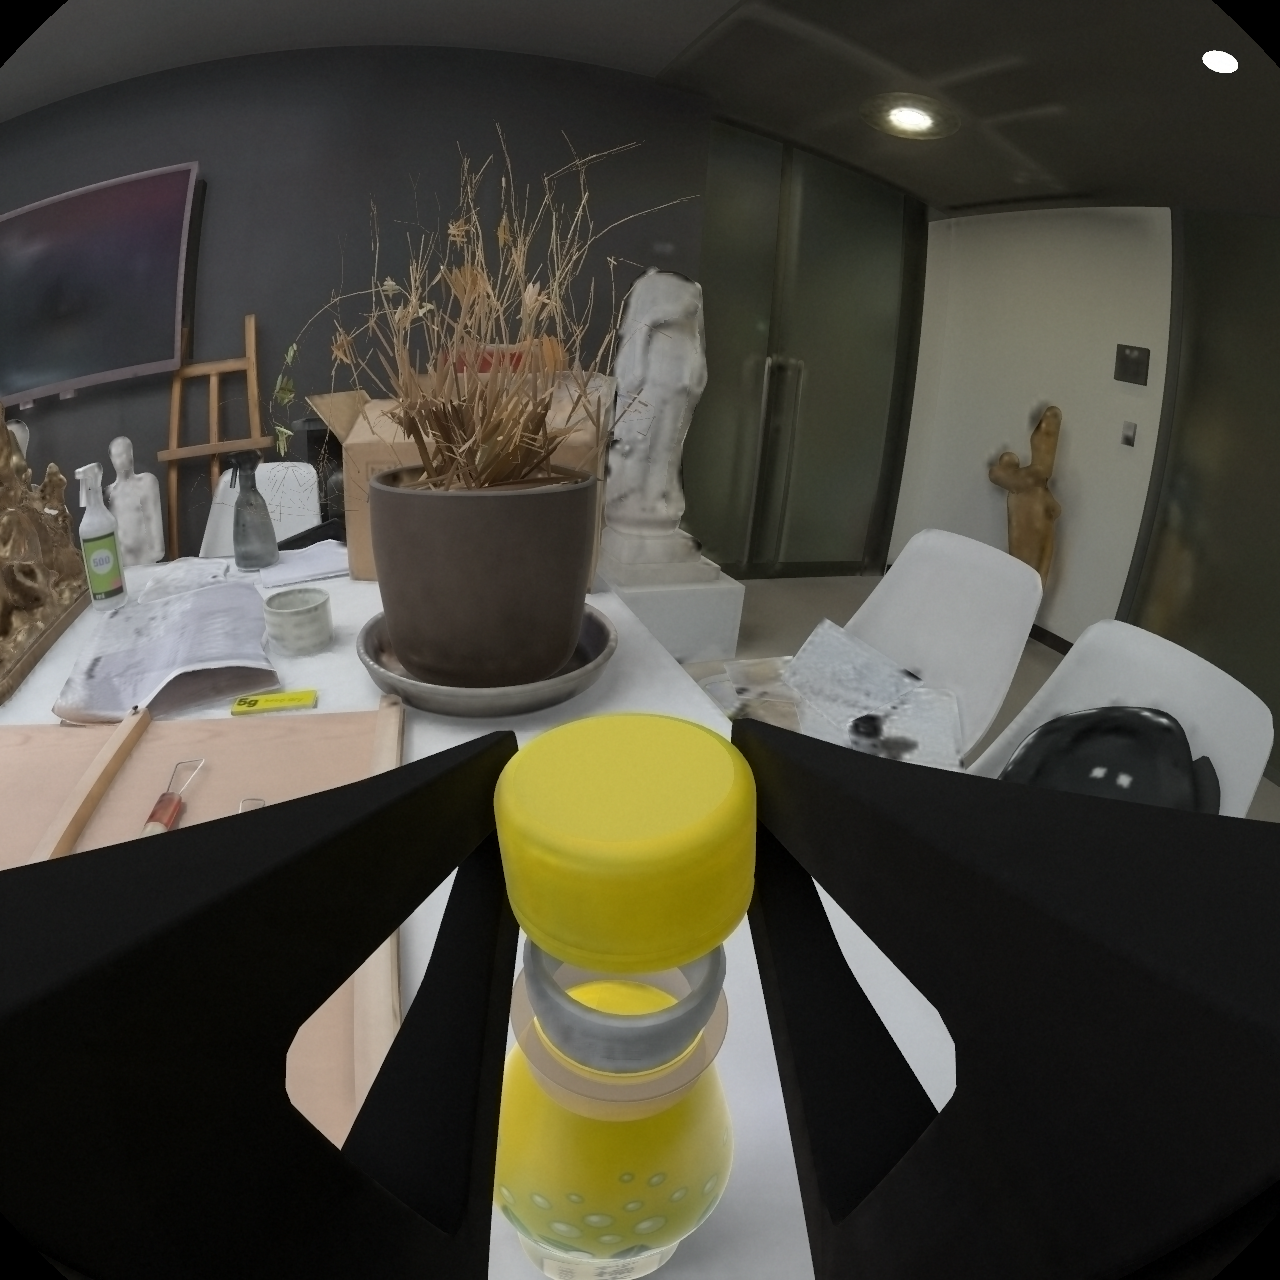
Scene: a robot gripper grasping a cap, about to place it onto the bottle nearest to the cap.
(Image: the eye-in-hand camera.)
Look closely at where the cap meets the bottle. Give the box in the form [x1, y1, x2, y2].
[470, 710, 940, 1180]
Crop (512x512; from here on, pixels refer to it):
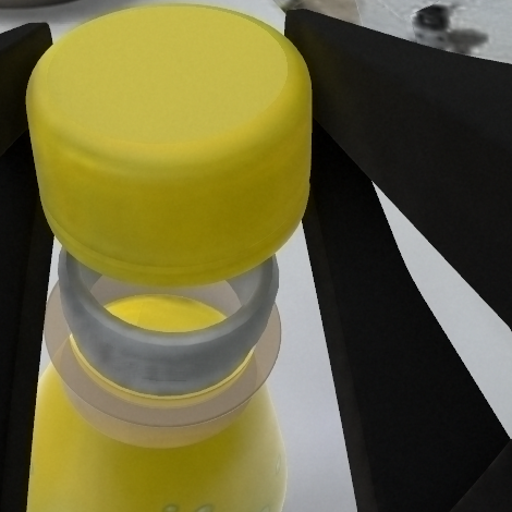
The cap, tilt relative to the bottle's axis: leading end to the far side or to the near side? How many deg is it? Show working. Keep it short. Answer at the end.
If it were straight, the cap would be seen about 43° from end-on
It's seen about 45° from end-on
Its upper end leans 45 - 43 = 2° to the far side, so its leading end points to the near side
Answer: Near side, 2 degrees
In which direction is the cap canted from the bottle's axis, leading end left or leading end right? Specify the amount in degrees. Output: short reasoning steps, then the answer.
Leading end at x=175, y=187
10 mm back along its center line: x=170, y=123
If it were straight, that would be at x=181, y=125
The difference has a component of 11.0 px left
At about 9.22 px/mm, that's 11.0 / 9.22 = 1.2 mm
Its upper end leans asin(1.2 / 10) = 7° that way, so its leading end points right
Answer: Right, 7 degrees
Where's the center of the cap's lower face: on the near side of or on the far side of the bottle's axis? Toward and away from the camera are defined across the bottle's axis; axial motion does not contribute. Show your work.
Leading end at x=175, y=187, bottle at x=170, y=257
Gap along the axis ≈ 7.3 mm
Pushed straight on, it lands at x=171, y=226
Its miss has a component of 31.1 px to the far side
Scale that way ≈ 6.19 px/mm
Offset = 31.1 / 6.19 = 5.0 mm
Answer: Far side
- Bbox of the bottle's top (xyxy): [62, 182, 275, 347]
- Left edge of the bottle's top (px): x=63, y=243
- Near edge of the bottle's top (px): x=160, y=347
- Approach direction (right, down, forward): [-0.08, 0.91, 0.40]
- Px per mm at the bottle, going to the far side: 6.4
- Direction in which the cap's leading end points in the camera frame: [0.04, 0.93, 0.37]
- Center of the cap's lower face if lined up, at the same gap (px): x=174, y=219
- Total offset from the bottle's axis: 5.0 mm
